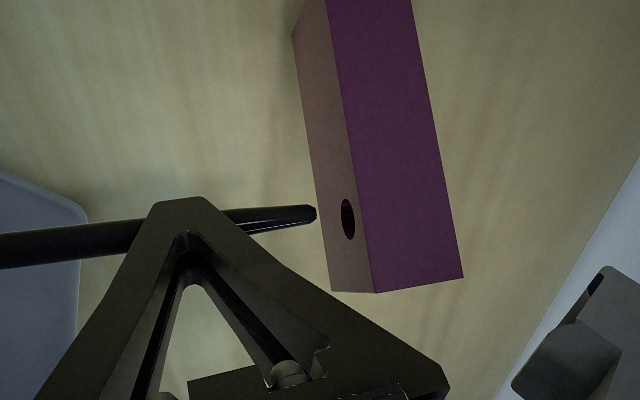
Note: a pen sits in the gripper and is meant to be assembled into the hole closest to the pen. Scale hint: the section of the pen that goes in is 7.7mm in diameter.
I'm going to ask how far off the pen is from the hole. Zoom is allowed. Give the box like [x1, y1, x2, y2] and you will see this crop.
[220, 80, 410, 270]
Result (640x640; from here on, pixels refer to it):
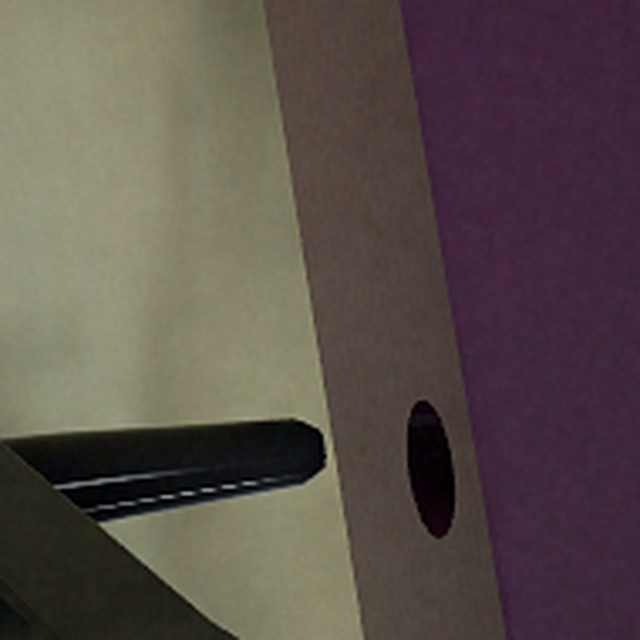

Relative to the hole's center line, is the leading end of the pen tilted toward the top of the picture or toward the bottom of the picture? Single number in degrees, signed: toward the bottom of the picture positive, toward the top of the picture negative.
0

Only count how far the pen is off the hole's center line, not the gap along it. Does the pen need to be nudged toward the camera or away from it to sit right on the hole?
Toward it

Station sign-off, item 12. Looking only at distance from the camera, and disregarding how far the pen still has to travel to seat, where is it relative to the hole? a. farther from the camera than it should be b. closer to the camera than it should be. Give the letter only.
a
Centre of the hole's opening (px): (430, 469)
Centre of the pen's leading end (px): (320, 448)
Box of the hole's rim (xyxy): [406, 399, 455, 539]
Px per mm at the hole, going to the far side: 3.8
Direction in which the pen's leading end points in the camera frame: [0.96, -0.11, 0.27]
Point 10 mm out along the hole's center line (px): (316, 484)
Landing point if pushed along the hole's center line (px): (410, 437)
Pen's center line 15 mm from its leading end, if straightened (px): (147, 471)
